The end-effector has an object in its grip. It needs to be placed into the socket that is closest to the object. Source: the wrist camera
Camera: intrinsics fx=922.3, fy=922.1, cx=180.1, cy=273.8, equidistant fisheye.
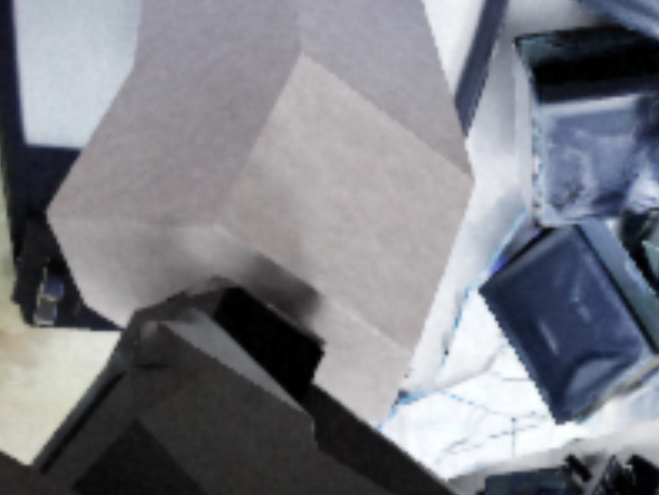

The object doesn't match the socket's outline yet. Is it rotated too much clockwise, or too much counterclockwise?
It's rotated too much clockwise.

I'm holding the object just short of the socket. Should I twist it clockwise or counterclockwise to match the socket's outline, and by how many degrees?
Counterclockwise, 7 degrees.
